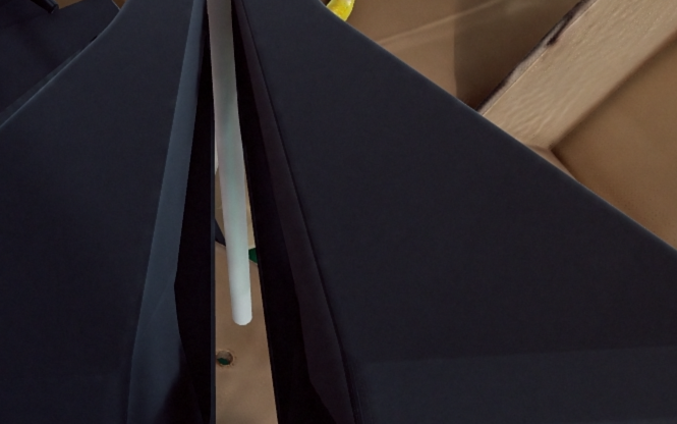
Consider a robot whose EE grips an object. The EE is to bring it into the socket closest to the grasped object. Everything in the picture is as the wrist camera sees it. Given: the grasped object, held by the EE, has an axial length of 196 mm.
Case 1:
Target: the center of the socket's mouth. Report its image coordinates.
(224, 357)
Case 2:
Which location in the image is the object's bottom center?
(242, 317)
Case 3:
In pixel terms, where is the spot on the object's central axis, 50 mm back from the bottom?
(232, 186)
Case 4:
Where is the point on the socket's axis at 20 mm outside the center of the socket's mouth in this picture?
(240, 316)
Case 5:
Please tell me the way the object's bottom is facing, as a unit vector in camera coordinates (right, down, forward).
[0.08, 0.61, 0.79]
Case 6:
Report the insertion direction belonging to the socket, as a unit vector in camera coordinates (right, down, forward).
[-0.18, 0.66, 0.73]
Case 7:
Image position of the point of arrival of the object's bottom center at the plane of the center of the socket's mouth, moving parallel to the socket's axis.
(223, 365)
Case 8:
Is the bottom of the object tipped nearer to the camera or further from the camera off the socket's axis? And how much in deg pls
Further, 10°
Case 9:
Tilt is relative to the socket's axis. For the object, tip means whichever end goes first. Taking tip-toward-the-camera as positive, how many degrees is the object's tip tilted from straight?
-10 degrees
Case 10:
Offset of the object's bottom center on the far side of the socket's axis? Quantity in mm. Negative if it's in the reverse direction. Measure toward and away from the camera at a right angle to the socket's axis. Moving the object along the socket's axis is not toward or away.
-2.4
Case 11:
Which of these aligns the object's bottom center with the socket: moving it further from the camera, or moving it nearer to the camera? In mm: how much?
Further, 2.4 mm
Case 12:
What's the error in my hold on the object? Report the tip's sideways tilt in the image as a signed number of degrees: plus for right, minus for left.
12°
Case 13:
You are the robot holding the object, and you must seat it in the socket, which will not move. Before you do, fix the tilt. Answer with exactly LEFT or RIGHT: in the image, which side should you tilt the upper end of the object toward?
RIGHT
